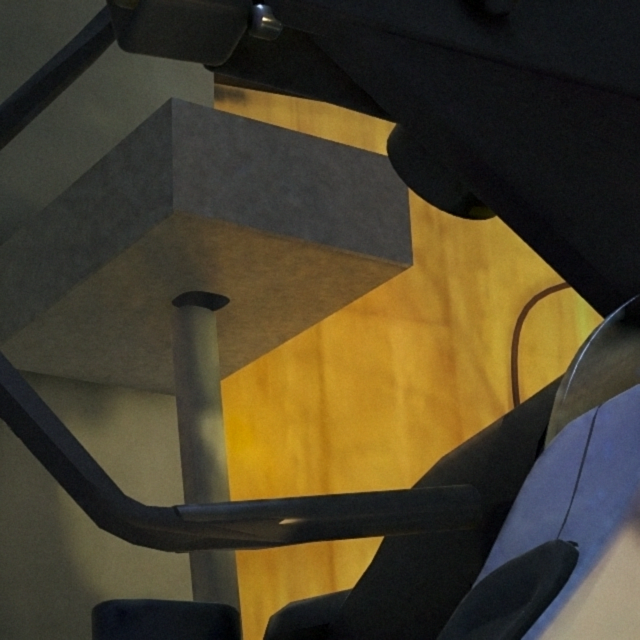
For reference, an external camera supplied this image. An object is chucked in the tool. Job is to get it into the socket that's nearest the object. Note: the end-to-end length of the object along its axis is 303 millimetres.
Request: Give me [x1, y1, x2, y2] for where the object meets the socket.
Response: [80, 220, 290, 430]
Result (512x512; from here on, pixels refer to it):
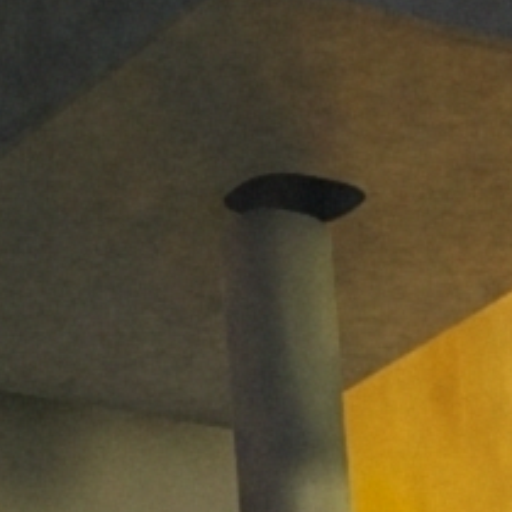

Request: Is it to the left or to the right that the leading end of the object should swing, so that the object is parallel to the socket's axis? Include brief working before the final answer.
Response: Leading end at (273, 227)
20 mm back along its center line: (287, 401)
If it were straight, that would be at (277, 411)
The difference has a component of 10.2 px to the right
At about 9.98 px/mm, that's 10.2 / 9.98 = 1.0 mm
Its rear end leans asin(1.0 / 20) = 3° that way, so its leading end points to the left
So: Right

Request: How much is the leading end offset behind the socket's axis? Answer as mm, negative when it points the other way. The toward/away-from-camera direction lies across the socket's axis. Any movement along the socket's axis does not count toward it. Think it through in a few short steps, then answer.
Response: Leading end at (273, 227), socket at (294, 199)
Gap along the axis ≈ 2.7 mm
Pushed straight in, it lands at (273, 203)
Its miss has a component of 3.6 px away from the viewer
Scale that way ≈ 3.74 px/mm
Offset = 3.6 / 3.74 = 1.0 mm
So: +1.0

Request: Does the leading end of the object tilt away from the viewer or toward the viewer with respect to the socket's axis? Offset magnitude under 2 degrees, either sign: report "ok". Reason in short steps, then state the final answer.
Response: Leading end at (273, 227)
20 mm back along its center line: (287, 401)
If it were straight, that would be at (277, 411)
The difference has a component of 8.7 px toward the viewer
At about 3.38 px/mm, that's 8.7 / 3.38 = 2.6 mm
Its rear end leans asin(2.6 / 20) = 7° that way, so its leading end points away from the viewer
So: Away

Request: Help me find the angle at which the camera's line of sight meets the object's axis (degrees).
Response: 60
